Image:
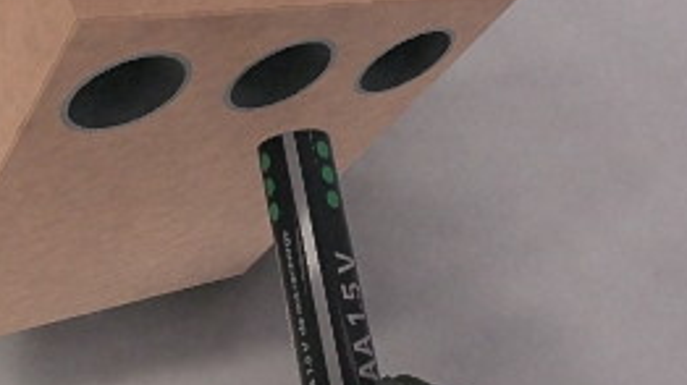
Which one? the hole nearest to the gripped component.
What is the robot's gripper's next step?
Swing the gripped component's rear end 15 degrees right and 3 degrees to the near side, pivoting on its leading end. Shift the gripped component 3 mm right. Then slide it straight in.
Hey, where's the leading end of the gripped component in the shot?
(292, 139)
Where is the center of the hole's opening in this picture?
(281, 76)
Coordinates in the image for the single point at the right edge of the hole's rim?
(331, 50)
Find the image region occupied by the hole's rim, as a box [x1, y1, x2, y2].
[230, 42, 331, 108]
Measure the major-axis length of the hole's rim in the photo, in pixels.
112
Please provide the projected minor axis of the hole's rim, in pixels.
46
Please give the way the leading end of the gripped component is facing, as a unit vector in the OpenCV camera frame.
[-0.17, -0.93, 0.32]
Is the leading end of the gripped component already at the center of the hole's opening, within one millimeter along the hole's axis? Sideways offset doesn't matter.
no
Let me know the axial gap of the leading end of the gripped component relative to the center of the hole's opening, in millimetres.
10
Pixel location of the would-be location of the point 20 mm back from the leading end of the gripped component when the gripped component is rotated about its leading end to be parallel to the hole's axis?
(358, 266)
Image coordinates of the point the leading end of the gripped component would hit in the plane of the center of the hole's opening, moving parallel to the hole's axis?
(262, 80)
